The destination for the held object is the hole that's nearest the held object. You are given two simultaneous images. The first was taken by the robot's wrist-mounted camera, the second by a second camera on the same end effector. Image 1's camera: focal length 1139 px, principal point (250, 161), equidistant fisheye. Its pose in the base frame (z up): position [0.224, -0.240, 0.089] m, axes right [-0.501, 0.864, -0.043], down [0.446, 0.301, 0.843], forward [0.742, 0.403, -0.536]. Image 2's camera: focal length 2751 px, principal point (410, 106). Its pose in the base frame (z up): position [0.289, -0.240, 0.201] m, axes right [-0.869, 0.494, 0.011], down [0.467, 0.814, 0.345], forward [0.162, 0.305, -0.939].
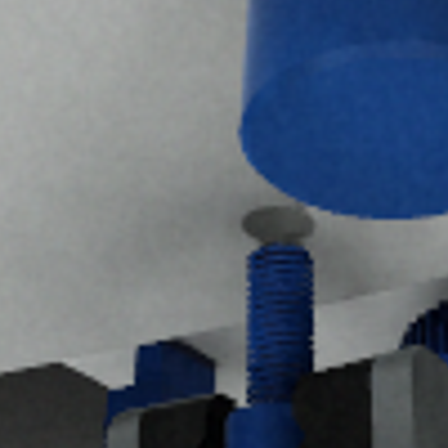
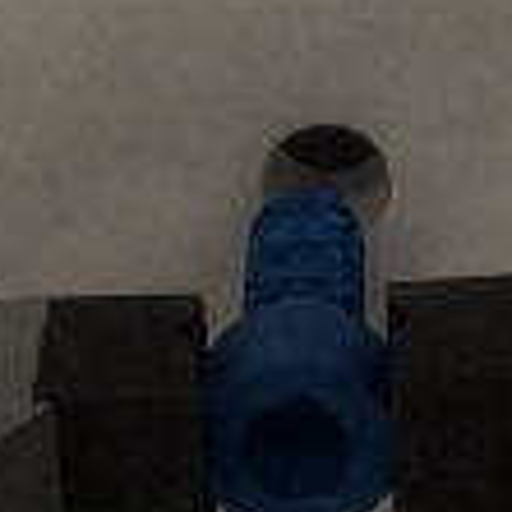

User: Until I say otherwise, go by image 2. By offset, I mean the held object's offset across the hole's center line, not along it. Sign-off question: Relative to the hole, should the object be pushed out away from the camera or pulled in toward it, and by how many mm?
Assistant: In toward the camera, 3.2 mm
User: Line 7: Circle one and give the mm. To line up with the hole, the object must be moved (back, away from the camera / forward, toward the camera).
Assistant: Forward, toward the camera, 3.2 mm
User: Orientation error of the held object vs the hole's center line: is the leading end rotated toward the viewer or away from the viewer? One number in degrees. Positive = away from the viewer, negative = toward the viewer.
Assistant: -4
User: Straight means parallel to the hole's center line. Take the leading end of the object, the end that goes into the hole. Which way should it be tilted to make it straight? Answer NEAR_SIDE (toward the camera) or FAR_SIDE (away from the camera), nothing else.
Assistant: FAR_SIDE
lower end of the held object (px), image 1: (280, 258)
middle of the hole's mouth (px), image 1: (278, 226)
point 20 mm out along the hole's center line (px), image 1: (272, 379)
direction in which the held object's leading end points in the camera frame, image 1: [0.00, -0.87, 0.49]
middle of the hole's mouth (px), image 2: (326, 185)
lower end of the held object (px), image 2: (307, 240)
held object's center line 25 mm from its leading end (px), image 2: (299, 424)
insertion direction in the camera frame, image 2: [-0.01, -0.34, 0.94]
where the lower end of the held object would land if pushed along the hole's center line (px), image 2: (308, 226)
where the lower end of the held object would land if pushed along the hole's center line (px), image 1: (281, 239)
